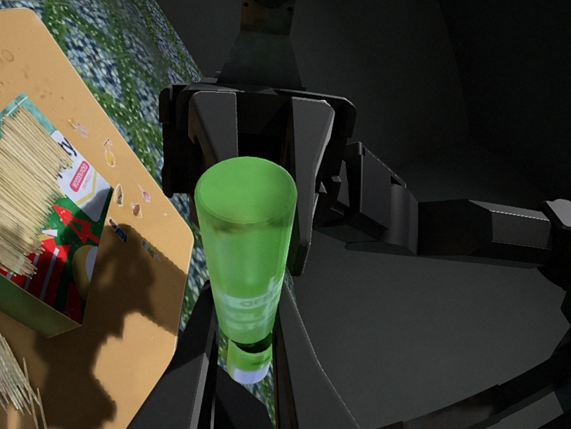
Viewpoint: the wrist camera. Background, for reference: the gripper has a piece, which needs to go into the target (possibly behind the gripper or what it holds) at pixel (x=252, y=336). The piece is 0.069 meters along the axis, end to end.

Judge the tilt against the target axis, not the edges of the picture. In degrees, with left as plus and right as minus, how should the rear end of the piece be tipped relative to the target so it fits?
-3°
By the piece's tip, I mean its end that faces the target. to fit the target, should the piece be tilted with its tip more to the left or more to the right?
left
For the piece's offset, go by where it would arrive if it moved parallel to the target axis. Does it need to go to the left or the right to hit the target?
right
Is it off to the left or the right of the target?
left
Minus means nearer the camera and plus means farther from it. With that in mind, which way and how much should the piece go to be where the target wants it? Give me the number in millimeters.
+6.0 mm
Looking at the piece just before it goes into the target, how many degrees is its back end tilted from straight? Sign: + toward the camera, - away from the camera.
+16°
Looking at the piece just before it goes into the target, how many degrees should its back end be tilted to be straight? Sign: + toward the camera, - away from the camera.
-16°
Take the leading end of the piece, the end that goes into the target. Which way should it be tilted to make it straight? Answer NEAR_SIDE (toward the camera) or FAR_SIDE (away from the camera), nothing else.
NEAR_SIDE
